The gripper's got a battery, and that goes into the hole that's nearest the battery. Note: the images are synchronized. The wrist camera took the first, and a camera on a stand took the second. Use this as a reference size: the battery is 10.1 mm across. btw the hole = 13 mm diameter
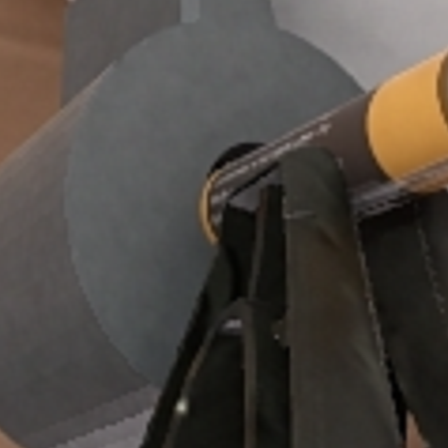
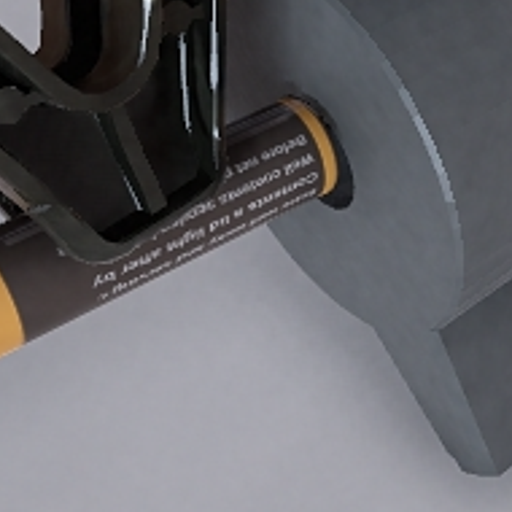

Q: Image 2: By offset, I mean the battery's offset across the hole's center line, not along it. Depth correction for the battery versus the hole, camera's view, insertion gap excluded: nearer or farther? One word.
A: farther
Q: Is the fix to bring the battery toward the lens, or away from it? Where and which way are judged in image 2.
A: Away from the lens, 3.4 mm.
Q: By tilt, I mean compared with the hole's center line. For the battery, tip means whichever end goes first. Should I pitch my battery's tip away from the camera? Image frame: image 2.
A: No.
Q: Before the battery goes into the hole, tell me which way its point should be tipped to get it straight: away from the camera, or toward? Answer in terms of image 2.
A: Toward
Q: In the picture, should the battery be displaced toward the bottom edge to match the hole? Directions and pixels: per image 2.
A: Yes
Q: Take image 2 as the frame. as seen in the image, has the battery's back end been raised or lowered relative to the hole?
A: it's been raised.
